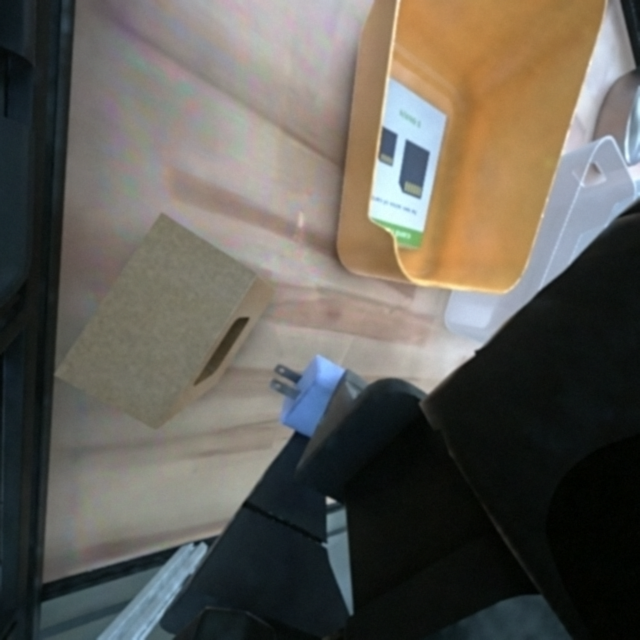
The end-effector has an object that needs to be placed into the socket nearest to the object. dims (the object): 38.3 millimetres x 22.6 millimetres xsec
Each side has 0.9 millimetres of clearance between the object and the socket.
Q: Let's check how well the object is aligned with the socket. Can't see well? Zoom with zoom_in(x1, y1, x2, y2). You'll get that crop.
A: zoom_in(130, 280, 360, 510)
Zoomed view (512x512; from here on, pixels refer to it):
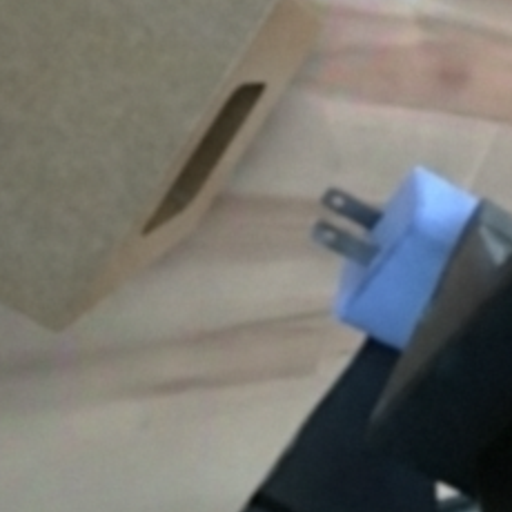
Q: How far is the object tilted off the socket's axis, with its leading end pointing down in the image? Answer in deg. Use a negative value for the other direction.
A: 3
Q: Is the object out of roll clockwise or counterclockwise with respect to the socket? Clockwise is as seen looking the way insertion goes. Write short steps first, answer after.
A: Across its leading end, its midline runs from (313, 217) to (326, 200)
Matched to the socket, that would run from (312, 219) to (326, 198)
So it's rolled about 17° counterclockwise
Answer: counterclockwise
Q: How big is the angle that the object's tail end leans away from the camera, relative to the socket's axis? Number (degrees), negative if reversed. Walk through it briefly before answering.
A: If it were straight, the object would be seen about 91° from end-on
It's seen about 99° from end-on
Its tail end leans 99 - 91 = 8° farther from the camera, so its leading end points closer to the camera
Answer: 8
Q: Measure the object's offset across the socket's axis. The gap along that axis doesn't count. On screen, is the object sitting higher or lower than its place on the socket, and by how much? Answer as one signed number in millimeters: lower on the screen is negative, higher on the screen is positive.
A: +1.8 mm
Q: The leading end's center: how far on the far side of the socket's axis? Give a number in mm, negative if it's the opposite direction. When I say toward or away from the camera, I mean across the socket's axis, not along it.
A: -3.4
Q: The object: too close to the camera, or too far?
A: Too close
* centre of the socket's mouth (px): (210, 152)
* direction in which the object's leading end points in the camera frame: [-0.82, -0.52, -0.23]
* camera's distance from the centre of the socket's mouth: 11.4 cm
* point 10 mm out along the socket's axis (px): (246, 174)
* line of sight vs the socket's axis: 76 deg
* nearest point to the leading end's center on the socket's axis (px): (315, 215)
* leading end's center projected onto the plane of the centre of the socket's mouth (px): (212, 144)
